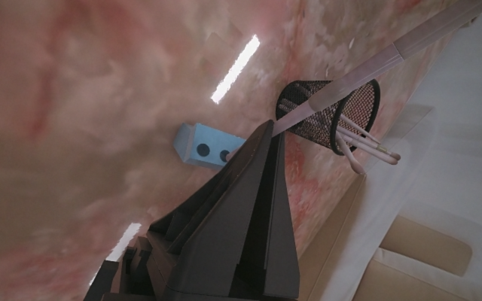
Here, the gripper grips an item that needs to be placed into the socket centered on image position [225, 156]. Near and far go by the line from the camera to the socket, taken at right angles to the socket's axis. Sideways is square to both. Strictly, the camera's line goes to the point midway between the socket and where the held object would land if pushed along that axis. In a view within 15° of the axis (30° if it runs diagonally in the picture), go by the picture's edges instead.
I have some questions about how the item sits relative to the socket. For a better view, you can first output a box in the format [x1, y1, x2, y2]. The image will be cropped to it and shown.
[160, 120, 260, 220]
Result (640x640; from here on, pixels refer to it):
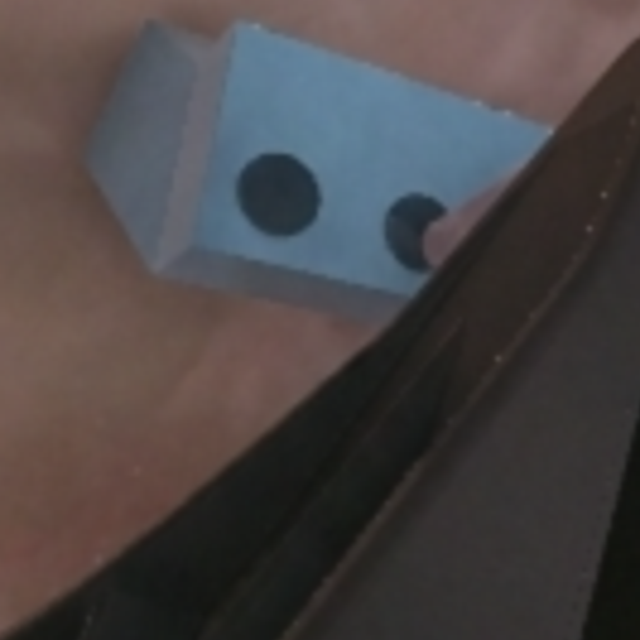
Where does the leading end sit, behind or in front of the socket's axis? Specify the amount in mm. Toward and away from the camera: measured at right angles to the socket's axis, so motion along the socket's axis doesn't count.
in front, 7.2 mm
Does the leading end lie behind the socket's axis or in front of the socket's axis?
in front
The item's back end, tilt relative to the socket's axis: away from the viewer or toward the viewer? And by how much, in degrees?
Unclear from this view: somewhere between 19 degrees toward and 10 degrees away. I'd look again from closer, or from another side.
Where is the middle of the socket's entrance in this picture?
(421, 232)
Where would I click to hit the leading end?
(434, 252)
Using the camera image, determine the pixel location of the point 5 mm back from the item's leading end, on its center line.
(454, 239)
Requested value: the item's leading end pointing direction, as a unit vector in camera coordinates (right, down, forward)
[-0.56, 0.35, 0.75]
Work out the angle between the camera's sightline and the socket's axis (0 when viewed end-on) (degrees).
31 degrees
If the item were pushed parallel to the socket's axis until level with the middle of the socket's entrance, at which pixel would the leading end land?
(389, 272)
